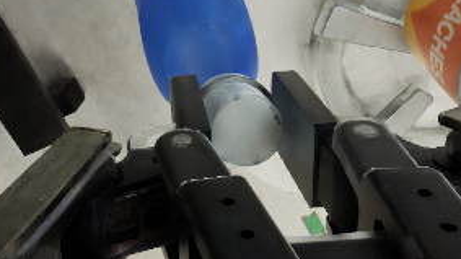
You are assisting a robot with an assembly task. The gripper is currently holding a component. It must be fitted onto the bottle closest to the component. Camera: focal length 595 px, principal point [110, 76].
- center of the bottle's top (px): [207, 79]
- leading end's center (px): [229, 115]
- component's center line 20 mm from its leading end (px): [243, 127]
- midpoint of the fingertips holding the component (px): [233, 105]
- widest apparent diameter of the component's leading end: 86 px
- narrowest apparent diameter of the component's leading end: 83 px
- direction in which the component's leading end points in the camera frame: [0.01, -0.10, 0.99]
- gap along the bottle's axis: 24.2 mm
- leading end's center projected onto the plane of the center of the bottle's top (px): [219, 79]
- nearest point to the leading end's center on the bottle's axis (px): [215, 115]
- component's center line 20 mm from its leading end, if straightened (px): [239, 152]

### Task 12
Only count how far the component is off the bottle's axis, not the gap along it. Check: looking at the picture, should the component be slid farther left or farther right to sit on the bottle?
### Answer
Farther left

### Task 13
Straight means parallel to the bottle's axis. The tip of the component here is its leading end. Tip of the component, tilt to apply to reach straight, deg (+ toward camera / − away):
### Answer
19°

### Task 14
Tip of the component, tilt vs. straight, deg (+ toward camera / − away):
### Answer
-19°

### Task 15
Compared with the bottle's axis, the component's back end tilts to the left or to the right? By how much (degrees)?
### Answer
right, 7°
